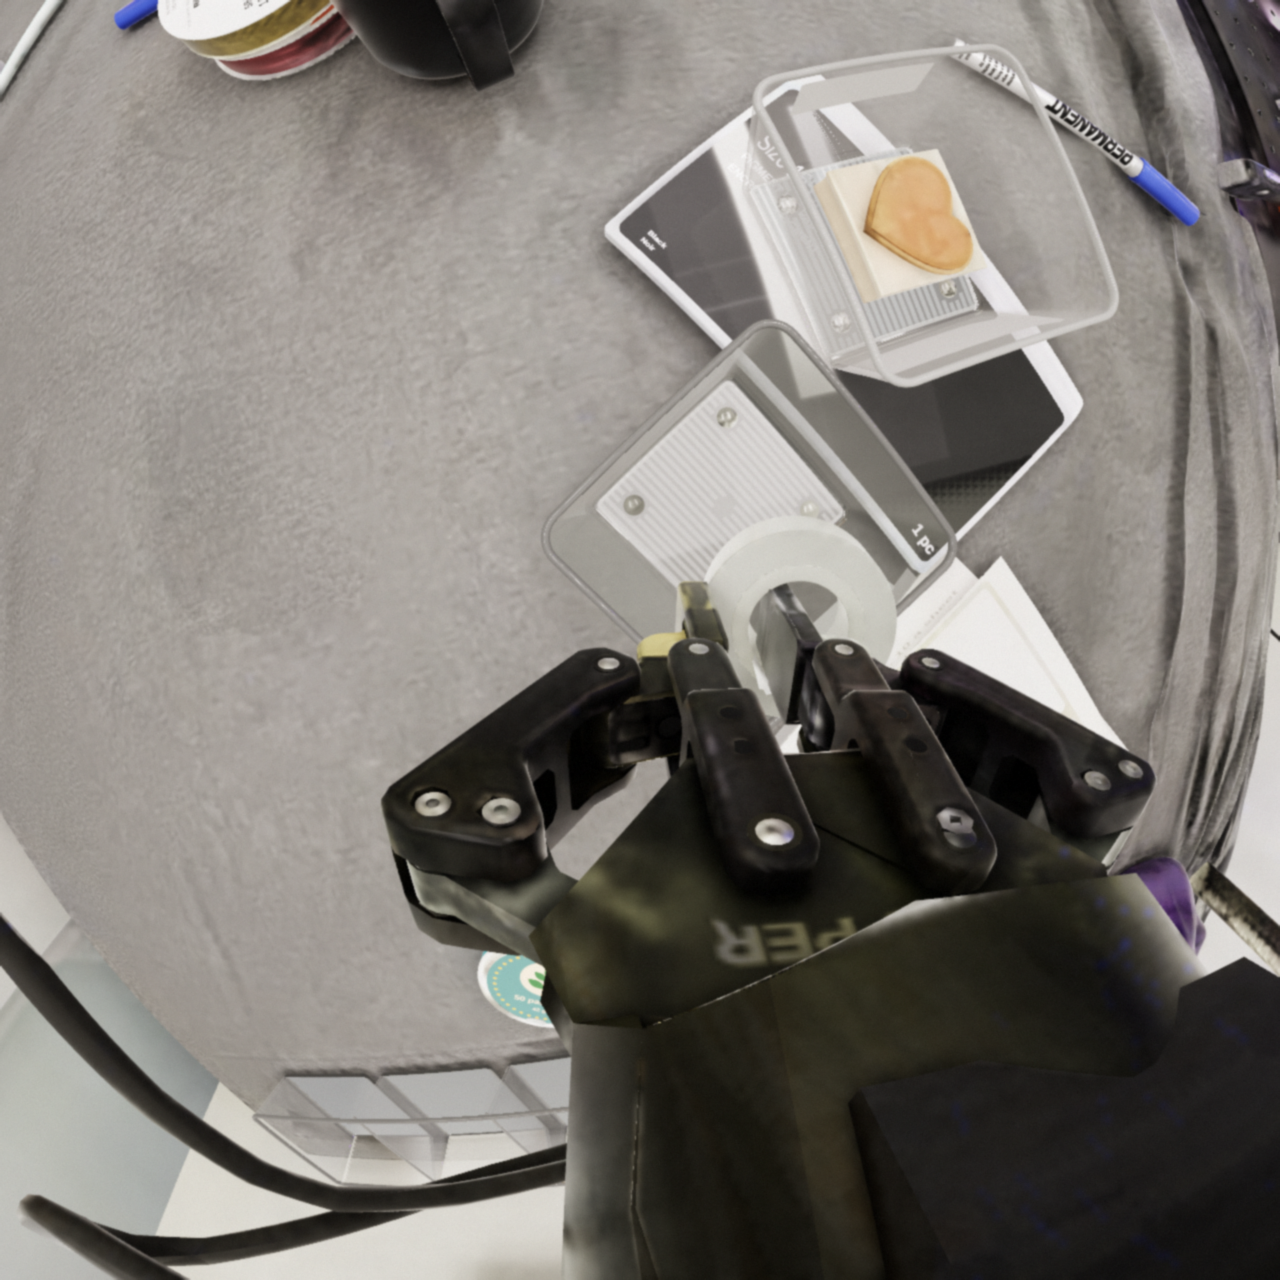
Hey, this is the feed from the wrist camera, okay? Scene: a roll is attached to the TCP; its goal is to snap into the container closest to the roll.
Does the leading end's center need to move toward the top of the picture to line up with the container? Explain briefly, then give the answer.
Leading end at (792, 606), container at (764, 541)
Gap along the axis ≈ 10.5 mm
Pushed straight in, it lands at (783, 596)
Its miss has a component of 54.8 px toward the bottom of the picture
Scale that way ≈ 3.22 px/mm
Offset = 54.8 / 3.22 = 17.0 mm
=> Yes
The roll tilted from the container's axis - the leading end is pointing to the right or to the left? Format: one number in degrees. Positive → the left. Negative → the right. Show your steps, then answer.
Leading end at (792, 606)
10 mm back along its center line: (795, 618)
If it were straight, that would be at (801, 616)
The difference has a component of 5.8 px to the left
At about 3.44 px/mm, that's 5.8 / 3.44 = 1.7 mm
Its back end leans asin(1.7 / 10) = 10° that way, so its leading end points to the right
=> -10
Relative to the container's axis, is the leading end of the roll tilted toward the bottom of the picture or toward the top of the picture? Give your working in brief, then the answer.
Leading end at (792, 606)
10 mm back along its center line: (795, 618)
If it were straight, that would be at (801, 616)
The difference has a component of 1.8 px toward the bottom of the picture
At about 3.45 px/mm, that's 1.8 / 3.45 = 0.5 mm
Its back end leans asin(0.5 / 10) = 3° that way, so its leading end points toward the top of the picture
=> Up
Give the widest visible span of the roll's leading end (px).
182
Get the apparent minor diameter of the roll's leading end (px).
172
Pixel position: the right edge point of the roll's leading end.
(881, 611)
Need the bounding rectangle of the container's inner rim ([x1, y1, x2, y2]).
[536, 314, 961, 742]
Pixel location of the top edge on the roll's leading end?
(798, 515)
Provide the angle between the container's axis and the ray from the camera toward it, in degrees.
17
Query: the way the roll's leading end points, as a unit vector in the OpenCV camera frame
[0.13, -0.38, 0.91]
